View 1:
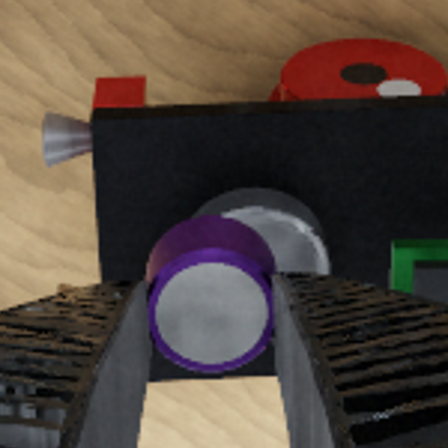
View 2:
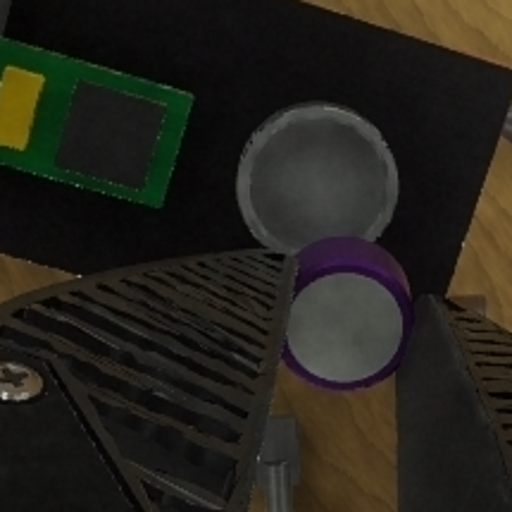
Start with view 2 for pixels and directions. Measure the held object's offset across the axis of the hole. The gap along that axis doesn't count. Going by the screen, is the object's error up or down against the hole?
The error is down on the screen.
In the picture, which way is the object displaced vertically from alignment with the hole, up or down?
Down
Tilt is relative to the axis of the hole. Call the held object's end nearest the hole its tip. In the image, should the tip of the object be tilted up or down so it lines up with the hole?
down
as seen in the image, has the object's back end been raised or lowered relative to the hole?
it's been lowered.
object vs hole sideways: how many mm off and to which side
2.7 mm, right
